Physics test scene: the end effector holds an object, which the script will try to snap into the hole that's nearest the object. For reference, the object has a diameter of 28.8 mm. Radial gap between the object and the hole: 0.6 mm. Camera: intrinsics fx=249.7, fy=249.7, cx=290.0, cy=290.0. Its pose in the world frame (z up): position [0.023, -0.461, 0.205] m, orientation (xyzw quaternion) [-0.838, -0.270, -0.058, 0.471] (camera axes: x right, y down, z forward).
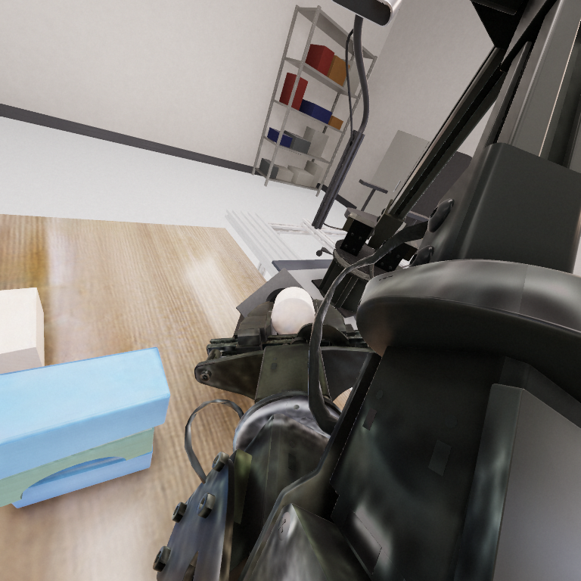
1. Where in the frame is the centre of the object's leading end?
(293,305)
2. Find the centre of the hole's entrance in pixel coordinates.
(283,305)
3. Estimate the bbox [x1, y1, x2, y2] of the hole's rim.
[265, 288, 302, 324]
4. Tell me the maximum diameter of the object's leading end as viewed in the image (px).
38 px
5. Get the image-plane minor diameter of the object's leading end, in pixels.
36 px
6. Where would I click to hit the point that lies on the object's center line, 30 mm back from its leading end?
(293,318)
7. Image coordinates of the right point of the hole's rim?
(302,305)
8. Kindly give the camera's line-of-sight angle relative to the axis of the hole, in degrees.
11.9°
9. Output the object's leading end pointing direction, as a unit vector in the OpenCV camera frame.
[0.02, -0.23, 0.97]
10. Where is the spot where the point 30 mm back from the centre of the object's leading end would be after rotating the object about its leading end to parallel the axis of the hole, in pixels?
(293,295)
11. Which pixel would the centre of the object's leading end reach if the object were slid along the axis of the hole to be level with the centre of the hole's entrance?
(293,308)
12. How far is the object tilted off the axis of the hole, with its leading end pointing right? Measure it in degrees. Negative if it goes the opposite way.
-0.2
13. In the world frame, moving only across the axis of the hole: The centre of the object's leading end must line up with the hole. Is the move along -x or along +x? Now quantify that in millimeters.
-x, 8.0 mm
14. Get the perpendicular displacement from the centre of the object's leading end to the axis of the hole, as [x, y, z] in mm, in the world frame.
[-8.0, -2.0, -2.0]
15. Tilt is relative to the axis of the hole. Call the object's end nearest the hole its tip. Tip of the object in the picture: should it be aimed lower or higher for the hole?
lower
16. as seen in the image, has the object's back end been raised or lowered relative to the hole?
it's been lowered.
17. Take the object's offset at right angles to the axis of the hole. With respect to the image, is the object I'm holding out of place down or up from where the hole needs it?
down
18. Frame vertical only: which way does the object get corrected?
Toward the top
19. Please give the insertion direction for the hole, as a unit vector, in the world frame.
[0.00, 0.69, -0.72]
